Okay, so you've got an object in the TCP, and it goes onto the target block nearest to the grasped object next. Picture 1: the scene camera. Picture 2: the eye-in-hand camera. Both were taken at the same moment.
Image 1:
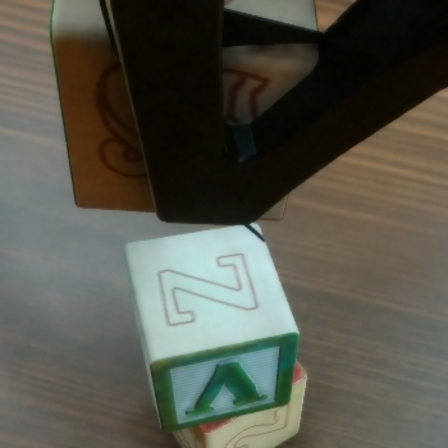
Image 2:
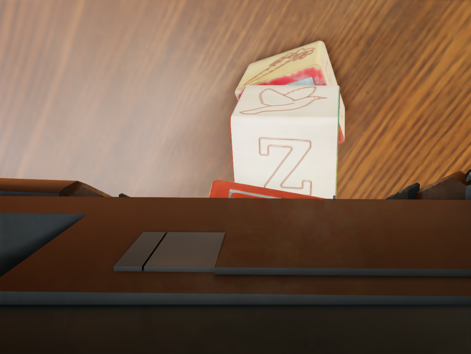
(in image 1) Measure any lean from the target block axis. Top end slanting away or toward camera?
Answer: toward

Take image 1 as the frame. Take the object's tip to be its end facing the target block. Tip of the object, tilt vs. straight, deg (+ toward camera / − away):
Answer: -6°

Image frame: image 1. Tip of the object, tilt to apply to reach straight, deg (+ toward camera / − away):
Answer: 6°

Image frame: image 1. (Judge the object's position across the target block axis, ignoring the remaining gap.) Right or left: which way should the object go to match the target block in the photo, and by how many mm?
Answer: Right, 3.0 mm

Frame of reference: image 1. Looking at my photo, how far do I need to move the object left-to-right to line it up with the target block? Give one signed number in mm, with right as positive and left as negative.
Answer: +3.0 mm

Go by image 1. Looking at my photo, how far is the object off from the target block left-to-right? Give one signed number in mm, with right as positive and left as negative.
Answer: -3.0 mm

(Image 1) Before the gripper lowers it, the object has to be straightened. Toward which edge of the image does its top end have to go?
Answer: Left

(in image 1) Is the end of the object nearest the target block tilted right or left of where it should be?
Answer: left

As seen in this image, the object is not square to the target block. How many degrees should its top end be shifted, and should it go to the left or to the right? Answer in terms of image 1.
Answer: 5 degrees, to the left

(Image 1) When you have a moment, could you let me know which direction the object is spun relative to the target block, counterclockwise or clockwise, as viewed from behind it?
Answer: Clockwise
